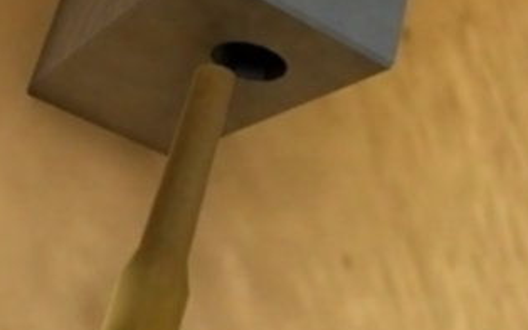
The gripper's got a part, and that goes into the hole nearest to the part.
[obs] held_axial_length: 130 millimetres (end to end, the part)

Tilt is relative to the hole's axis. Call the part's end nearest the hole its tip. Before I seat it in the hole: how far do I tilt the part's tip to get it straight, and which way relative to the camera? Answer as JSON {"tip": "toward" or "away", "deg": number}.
{"tip": "away", "deg": 5}
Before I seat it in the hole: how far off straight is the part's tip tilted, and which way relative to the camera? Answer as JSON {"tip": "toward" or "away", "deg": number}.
{"tip": "toward", "deg": 5}
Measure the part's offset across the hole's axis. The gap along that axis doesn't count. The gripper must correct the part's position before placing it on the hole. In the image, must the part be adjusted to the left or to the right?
To the right
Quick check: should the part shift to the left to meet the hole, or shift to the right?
It should shift to the right.
